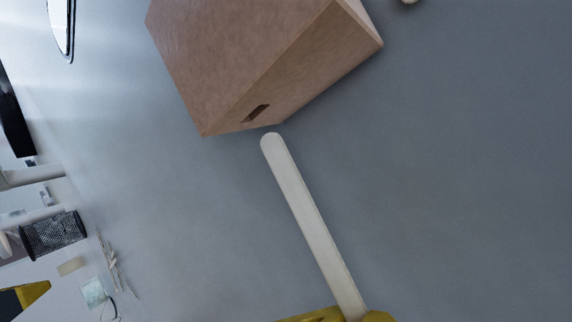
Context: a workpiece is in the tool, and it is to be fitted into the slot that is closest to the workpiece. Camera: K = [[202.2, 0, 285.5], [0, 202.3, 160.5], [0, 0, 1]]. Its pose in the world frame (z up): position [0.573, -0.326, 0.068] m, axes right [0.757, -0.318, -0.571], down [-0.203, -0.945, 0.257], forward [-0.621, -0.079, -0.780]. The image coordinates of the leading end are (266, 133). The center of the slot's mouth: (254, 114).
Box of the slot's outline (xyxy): [238, 104, 270, 123]
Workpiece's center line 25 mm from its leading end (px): (309, 219)
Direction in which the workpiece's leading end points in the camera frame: [-0.45, -0.89, 0.02]

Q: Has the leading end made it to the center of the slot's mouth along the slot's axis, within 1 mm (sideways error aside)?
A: No
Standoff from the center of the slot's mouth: 7.3 mm
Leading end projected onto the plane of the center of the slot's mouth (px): (254, 109)
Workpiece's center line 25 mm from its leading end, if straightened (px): (310, 219)

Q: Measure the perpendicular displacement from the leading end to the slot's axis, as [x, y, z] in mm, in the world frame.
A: [-2.6, -0.5, -2.4]

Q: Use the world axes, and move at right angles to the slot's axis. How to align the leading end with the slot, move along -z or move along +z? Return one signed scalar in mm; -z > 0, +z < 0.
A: +2.4

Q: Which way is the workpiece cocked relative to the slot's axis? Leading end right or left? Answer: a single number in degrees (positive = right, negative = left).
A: +1

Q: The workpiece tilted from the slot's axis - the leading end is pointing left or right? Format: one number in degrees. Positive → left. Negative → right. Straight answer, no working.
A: -1

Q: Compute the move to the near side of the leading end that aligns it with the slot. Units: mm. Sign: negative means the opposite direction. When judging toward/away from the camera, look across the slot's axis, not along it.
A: -3.6

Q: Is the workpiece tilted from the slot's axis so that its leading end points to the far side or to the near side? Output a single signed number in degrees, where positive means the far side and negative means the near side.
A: -1

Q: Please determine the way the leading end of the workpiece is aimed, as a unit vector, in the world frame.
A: [-0.17, 0.99, 0.01]

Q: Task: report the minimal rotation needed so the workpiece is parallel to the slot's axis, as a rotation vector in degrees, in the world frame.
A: [0, 0, 1]
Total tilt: 1°
